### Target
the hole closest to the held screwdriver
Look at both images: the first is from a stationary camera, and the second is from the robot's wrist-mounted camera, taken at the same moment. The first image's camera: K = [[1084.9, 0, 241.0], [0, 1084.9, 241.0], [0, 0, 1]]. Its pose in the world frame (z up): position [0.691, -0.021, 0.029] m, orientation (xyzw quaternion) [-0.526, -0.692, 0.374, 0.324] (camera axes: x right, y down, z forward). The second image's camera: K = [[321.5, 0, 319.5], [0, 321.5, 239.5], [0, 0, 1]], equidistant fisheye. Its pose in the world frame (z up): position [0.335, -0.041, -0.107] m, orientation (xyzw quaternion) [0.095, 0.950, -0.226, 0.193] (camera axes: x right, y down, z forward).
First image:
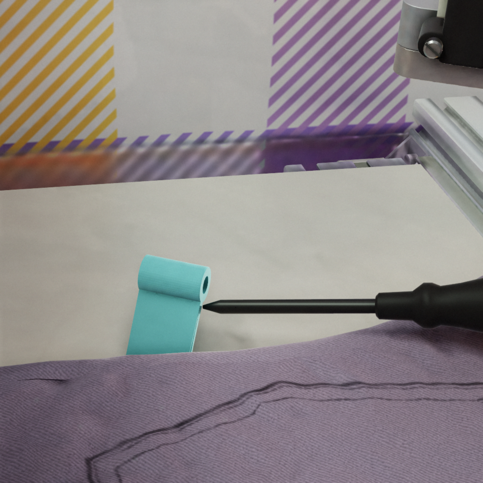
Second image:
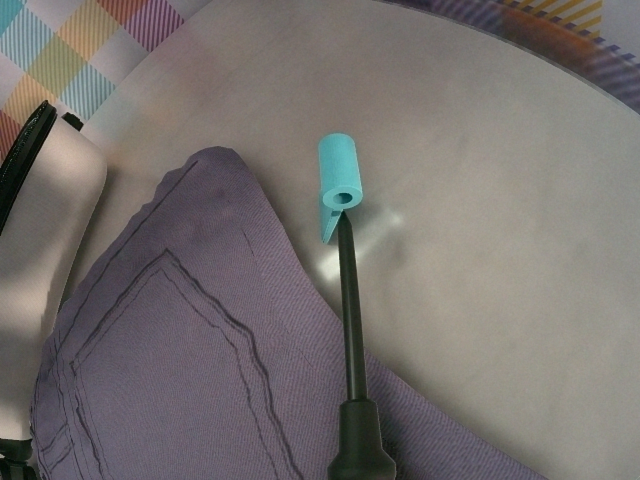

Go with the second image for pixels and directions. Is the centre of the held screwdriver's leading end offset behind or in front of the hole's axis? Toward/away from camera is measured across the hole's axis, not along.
behind

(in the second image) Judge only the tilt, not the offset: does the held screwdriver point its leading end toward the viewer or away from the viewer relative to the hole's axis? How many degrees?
away, 12 deg

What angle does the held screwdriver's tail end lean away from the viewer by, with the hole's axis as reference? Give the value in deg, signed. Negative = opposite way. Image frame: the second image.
-12
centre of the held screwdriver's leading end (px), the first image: [203, 306]
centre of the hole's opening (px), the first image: [205, 285]
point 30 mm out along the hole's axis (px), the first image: [282, 301]
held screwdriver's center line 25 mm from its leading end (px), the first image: [267, 306]
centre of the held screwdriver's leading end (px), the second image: [343, 212]
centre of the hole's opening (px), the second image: [342, 198]
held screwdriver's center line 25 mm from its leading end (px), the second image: [348, 270]
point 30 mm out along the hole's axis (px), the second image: [351, 282]
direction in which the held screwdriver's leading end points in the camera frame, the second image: [-0.02, -0.78, 0.63]
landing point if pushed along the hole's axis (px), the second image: [343, 211]
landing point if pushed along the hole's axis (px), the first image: [202, 306]

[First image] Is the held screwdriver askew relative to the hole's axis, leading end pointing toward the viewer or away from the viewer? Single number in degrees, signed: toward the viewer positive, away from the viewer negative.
-4

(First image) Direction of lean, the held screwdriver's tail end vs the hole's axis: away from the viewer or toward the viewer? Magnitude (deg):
toward, 4 deg

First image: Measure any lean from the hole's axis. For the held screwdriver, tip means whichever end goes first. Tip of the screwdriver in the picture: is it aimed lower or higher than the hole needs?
lower

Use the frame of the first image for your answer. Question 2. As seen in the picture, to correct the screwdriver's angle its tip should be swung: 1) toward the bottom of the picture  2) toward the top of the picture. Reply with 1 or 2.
2
